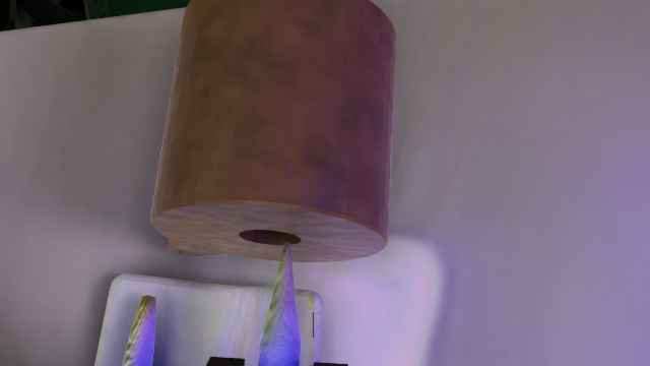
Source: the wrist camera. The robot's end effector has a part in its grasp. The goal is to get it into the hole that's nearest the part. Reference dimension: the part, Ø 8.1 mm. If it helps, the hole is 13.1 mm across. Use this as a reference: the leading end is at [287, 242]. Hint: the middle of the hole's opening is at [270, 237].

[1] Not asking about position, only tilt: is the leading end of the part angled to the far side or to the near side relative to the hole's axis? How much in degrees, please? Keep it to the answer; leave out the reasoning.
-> far side, 3 deg
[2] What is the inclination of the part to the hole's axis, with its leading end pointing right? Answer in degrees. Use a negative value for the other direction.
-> -1
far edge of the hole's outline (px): [269, 244]
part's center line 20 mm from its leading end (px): [280, 340]
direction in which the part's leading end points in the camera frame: [0.05, -0.93, 0.37]
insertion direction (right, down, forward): [0.07, -0.95, 0.31]
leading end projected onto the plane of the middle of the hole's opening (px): [287, 238]
